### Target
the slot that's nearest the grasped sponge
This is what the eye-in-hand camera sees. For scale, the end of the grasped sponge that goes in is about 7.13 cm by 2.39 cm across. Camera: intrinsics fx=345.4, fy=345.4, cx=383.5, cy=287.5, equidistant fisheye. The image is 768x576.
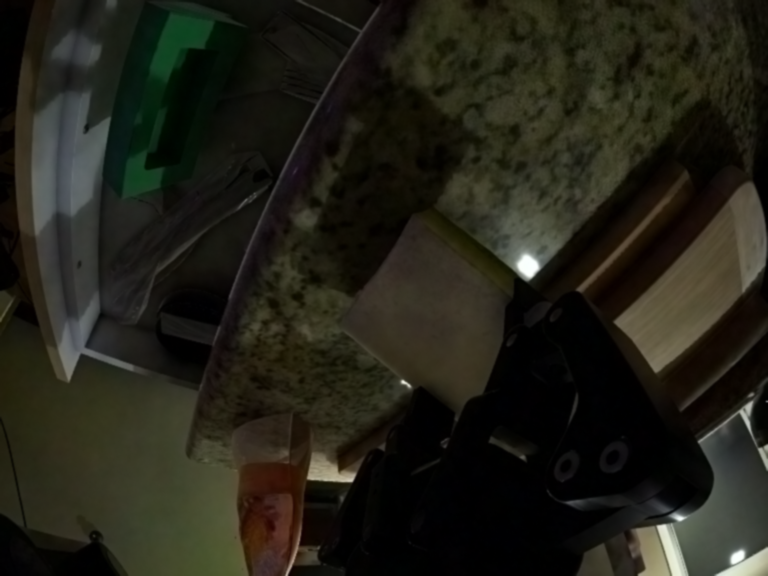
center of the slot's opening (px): (177, 111)
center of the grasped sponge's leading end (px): (380, 268)
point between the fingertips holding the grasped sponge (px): (481, 333)
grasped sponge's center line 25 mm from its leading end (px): (423, 304)
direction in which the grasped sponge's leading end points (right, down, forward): [-0.77, -0.63, 0.09]
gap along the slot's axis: 144.1 mm
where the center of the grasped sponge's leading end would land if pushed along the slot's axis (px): (184, 112)
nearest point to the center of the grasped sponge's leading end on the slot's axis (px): (377, 271)
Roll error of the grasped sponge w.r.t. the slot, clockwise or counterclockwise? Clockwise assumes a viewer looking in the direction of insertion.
counterclockwise
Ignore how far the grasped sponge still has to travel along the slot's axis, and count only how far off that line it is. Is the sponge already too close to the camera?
No
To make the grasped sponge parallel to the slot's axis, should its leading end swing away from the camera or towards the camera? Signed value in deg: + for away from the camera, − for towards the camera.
-4.3
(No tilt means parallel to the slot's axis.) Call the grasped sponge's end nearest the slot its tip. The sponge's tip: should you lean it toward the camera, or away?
toward
